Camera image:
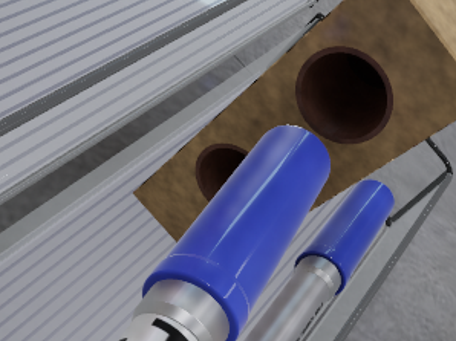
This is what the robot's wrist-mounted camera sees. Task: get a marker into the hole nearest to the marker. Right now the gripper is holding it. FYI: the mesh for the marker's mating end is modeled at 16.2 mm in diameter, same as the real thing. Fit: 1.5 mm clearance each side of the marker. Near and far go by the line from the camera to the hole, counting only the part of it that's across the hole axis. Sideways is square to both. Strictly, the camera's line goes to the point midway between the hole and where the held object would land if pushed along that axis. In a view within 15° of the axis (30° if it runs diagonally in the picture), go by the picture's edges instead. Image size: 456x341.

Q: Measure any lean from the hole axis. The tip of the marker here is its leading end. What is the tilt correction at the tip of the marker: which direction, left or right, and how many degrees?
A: Right, 4°

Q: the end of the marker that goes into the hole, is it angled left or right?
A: left

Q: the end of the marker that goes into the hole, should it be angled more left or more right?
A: right

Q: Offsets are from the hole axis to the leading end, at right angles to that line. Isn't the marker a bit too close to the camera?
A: No

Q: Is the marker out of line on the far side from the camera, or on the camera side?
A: On the far side from the camera, 6.6 mm.

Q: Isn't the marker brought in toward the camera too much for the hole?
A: No
